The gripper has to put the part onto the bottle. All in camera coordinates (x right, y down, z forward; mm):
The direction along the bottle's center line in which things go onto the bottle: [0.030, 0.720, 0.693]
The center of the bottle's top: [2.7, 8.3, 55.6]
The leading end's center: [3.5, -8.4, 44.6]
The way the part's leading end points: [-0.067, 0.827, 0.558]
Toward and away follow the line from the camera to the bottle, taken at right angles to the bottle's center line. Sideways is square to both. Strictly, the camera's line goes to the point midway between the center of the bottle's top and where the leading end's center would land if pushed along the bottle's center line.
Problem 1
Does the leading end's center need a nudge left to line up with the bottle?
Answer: yes
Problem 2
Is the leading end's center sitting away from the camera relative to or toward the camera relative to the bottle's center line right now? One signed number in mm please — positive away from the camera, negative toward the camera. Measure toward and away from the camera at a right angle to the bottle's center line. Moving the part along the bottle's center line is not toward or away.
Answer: 3.8
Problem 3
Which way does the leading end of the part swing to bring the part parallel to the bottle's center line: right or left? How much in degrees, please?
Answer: 5° right
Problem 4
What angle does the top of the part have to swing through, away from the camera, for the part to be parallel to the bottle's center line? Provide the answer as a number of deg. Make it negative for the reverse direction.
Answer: -10
